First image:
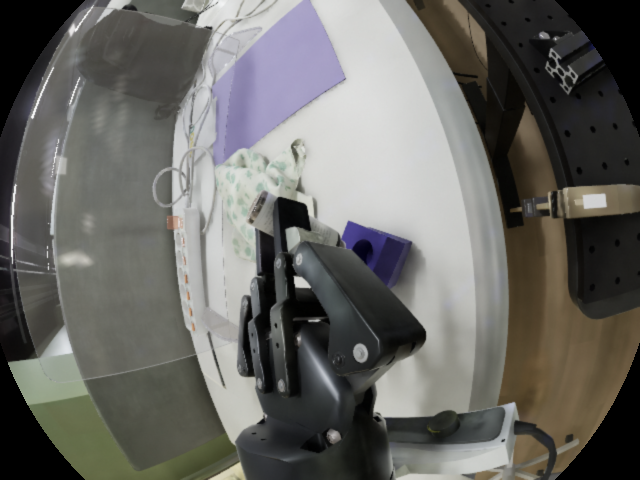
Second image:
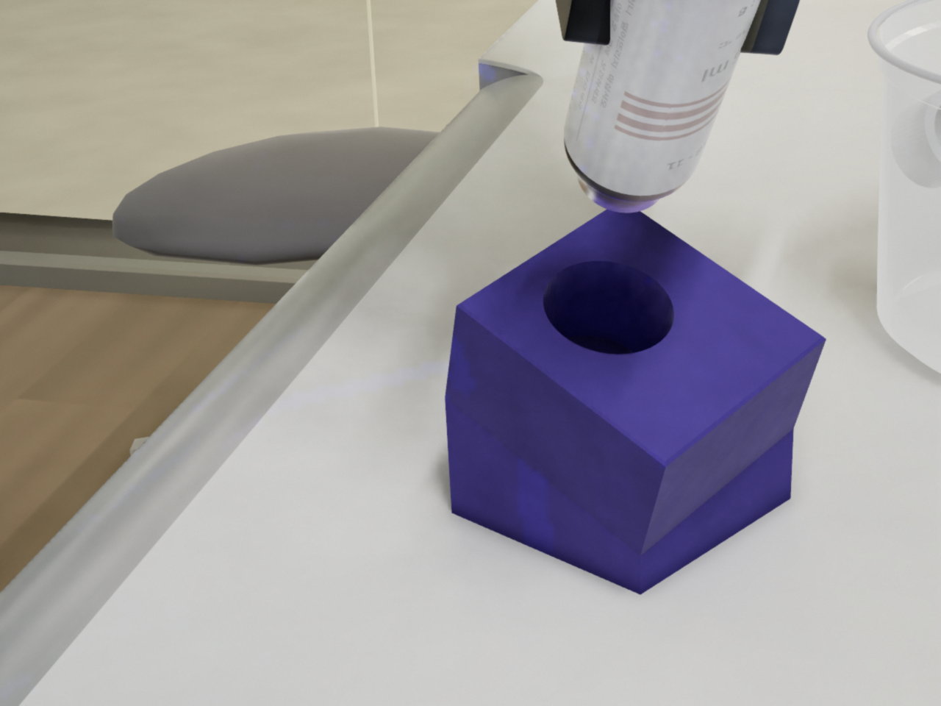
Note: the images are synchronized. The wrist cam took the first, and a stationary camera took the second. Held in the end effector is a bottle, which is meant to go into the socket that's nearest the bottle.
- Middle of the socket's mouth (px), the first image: [361, 253]
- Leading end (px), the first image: [338, 250]
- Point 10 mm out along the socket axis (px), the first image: [353, 251]
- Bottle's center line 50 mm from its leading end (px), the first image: [280, 219]
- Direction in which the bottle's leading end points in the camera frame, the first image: [0.79, 0.42, 0.44]
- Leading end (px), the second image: [621, 175]
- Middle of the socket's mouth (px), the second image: [608, 306]
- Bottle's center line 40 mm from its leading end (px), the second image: [668, 23]
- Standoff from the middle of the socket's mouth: 28.3 mm
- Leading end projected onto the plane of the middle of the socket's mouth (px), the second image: [597, 290]
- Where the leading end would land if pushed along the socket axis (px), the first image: [364, 257]

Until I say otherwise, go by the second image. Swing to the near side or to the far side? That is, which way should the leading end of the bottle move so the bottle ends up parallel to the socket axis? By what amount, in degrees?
Near side, 14°

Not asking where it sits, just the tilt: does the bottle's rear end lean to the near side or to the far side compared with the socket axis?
Near side

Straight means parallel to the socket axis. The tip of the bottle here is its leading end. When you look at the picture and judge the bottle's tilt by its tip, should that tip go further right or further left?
The tip should go further right.

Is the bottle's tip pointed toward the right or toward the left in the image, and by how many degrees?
Toward the left, 3°

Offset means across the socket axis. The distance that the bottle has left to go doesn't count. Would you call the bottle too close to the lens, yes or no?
No

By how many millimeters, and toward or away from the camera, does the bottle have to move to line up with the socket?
3.6 mm toward the camera.

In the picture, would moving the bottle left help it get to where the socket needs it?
No
